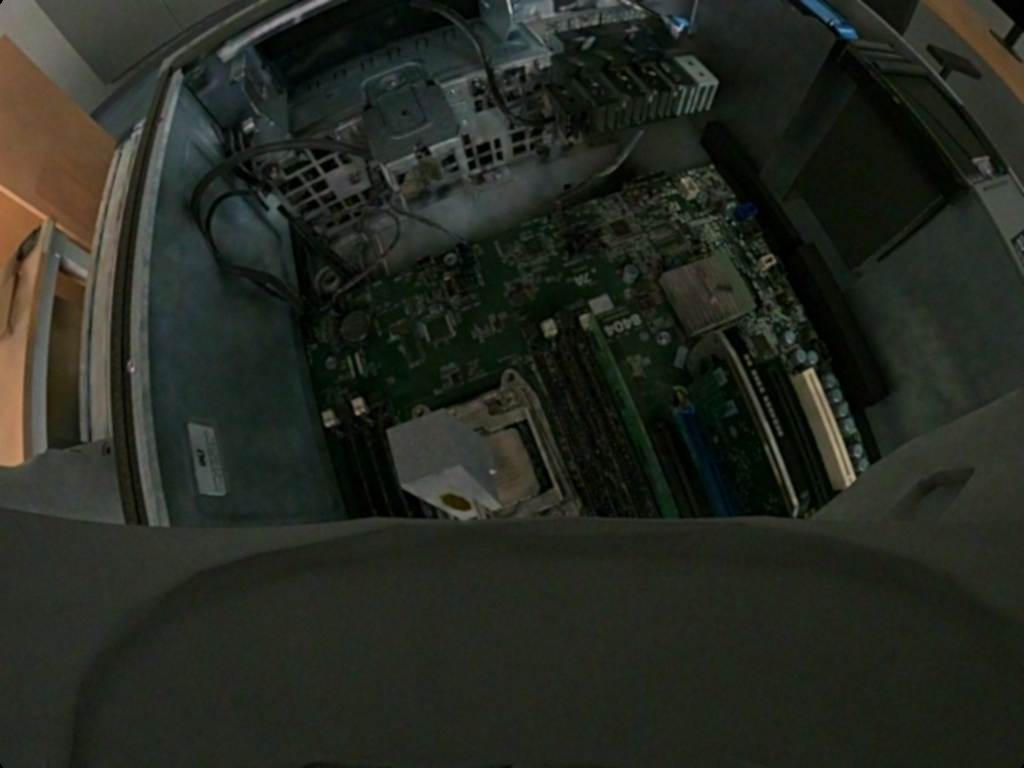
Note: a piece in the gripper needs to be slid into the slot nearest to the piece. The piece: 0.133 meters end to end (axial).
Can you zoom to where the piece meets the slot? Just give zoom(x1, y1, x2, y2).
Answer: zoom(400, 430, 520, 550)
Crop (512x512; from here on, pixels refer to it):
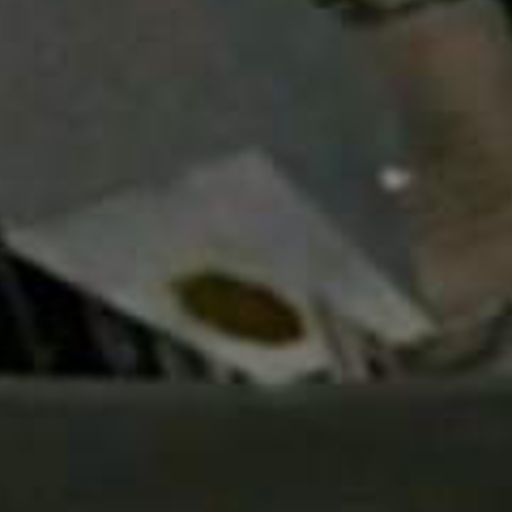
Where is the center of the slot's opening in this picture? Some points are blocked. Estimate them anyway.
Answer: (246, 313)
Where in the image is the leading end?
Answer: (346, 319)
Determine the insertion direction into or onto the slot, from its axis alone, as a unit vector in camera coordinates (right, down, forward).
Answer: [-0.33, -0.84, 0.43]
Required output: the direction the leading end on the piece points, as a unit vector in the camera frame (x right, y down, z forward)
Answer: [-0.42, -0.81, 0.40]
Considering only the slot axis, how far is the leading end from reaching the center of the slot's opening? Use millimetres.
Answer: 6.2 mm
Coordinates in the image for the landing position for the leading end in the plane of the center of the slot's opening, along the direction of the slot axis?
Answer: (322, 249)
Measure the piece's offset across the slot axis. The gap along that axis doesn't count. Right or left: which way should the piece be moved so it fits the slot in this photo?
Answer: left
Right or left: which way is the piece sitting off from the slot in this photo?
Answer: right
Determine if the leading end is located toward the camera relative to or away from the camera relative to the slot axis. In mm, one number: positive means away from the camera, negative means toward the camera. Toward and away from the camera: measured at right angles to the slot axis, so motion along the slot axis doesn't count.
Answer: -13.9
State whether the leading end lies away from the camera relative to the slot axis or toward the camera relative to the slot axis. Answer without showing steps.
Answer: Toward
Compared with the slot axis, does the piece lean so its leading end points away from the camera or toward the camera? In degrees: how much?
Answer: 0°
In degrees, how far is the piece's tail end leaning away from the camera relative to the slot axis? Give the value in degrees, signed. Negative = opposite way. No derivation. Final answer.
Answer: 0
